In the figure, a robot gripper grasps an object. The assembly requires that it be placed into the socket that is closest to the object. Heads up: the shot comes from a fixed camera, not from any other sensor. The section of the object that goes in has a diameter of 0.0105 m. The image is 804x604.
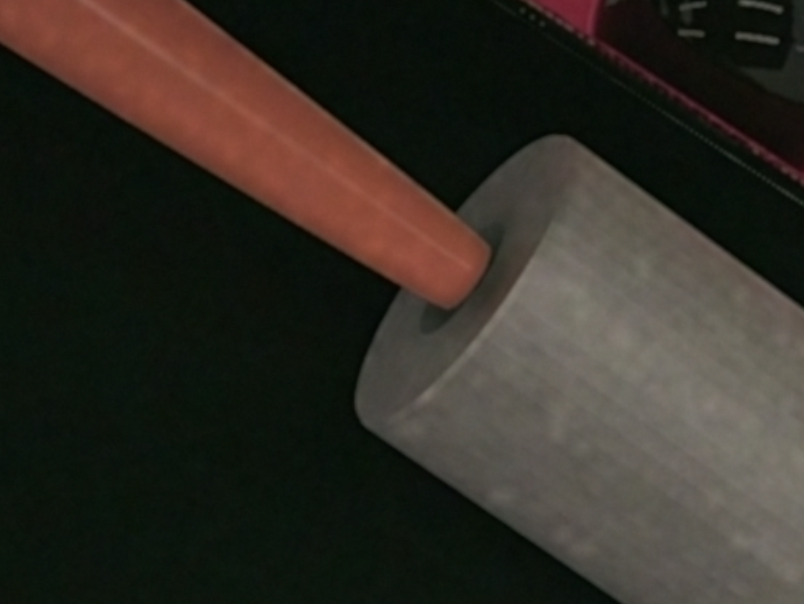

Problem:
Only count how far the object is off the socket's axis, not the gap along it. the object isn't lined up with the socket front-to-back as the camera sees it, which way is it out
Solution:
forward, toward the camera
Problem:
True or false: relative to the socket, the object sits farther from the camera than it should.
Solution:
False
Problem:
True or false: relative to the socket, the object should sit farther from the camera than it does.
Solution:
True
